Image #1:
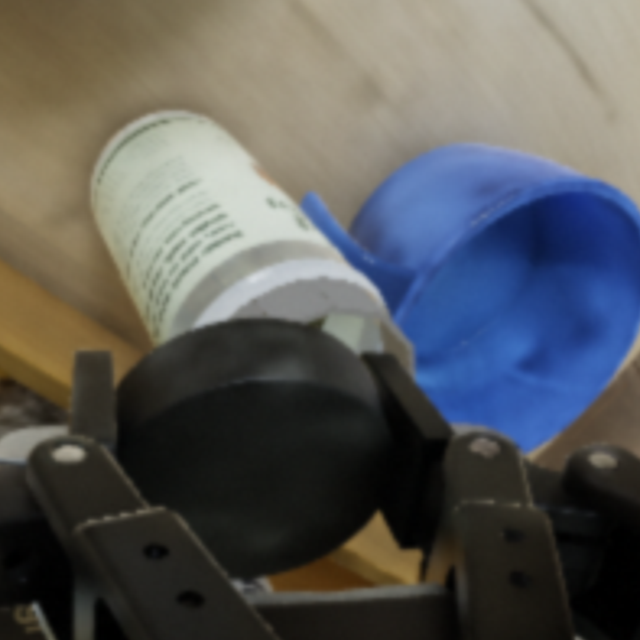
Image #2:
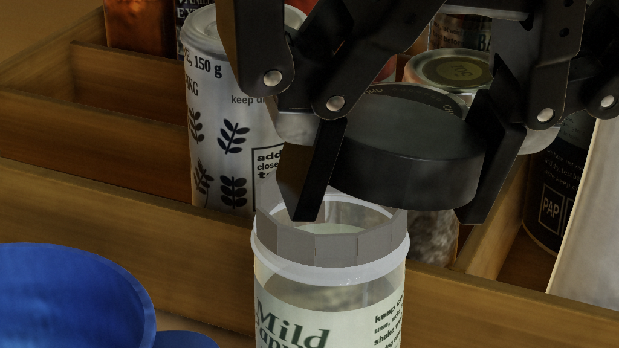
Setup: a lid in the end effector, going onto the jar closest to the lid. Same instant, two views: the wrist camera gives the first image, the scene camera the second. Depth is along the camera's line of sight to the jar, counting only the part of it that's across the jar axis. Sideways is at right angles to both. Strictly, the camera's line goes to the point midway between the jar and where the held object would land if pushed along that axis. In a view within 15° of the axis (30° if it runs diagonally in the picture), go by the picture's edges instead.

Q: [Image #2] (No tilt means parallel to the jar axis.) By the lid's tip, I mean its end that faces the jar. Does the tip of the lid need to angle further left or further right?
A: Further right
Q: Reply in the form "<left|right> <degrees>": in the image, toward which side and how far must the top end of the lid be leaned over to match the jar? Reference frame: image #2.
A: left 9
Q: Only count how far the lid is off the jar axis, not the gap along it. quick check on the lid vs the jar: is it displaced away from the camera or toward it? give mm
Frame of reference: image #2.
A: away from the camera, 4.9 mm
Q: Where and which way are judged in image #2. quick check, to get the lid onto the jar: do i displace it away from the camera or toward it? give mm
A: toward the camera, 4.9 mm
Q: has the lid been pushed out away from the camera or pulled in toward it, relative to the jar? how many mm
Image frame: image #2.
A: pushed out away from the camera, 4.9 mm
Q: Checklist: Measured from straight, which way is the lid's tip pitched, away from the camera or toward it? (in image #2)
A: The tip is pitched 8° toward the camera.
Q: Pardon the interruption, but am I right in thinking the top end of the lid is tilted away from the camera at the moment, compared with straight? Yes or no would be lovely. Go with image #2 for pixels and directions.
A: Yes
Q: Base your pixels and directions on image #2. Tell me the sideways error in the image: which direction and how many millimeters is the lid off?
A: Right, 17.1 mm
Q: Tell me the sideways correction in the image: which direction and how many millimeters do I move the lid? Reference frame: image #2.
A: Left, 17.1 mm
